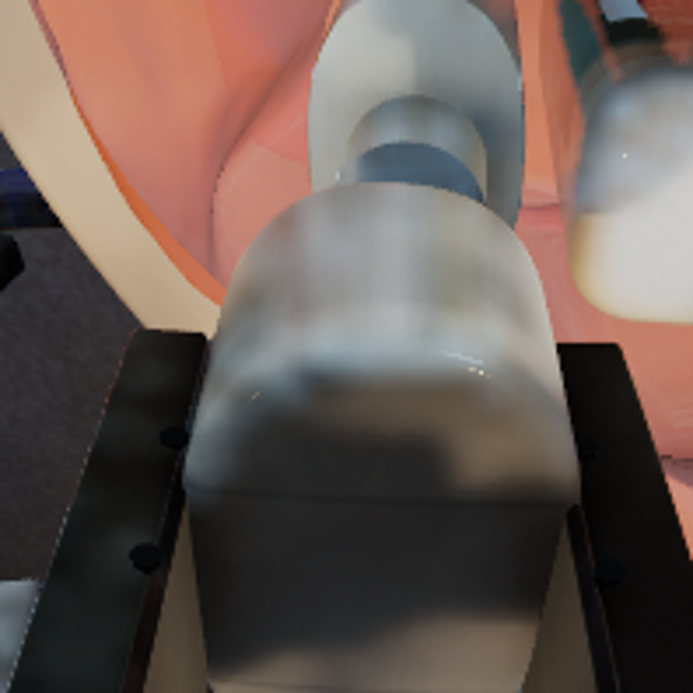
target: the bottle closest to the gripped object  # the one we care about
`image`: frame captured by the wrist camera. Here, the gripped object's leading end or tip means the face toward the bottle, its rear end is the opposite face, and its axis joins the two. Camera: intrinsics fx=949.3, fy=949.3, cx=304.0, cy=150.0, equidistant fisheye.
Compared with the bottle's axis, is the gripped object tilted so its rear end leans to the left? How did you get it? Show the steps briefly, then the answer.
Leading end at (377, 420)
20 mm back along its center line: (373, 599)
If it were straight, that would be at (347, 602)
The difference has a component of 25.3 px to the right
At about 14.38 px/mm, that's 25.3 / 14.38 = 1.8 mm
Its rear end leans asin(1.8 / 20) = 5° that way, so its leading end points to the left
Final answer: no
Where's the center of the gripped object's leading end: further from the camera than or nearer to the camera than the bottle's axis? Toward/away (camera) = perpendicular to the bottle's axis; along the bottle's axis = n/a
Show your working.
Leading end at (377, 420), bottle at (407, 212)
Gap along the axis ≈ 34.4 mm
Pushed straight on, it lands at (407, 225)
Its miss has a component of 12.5 px further from the camera
Scale that way ≈ 7.54 px/mm
Offset = 12.5 / 7.54 = 1.7 mm
Final answer: further
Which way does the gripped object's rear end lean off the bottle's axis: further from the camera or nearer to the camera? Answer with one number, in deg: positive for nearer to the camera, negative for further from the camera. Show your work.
If it were straight, the gripped object would be seen about 41° from end-on
It's seen about 40° from end-on
Its rear end leans 41 - 40 = 1° nearer to the camera, so its leading end points further from the camera
Final answer: +1
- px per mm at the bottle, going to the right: 8.7
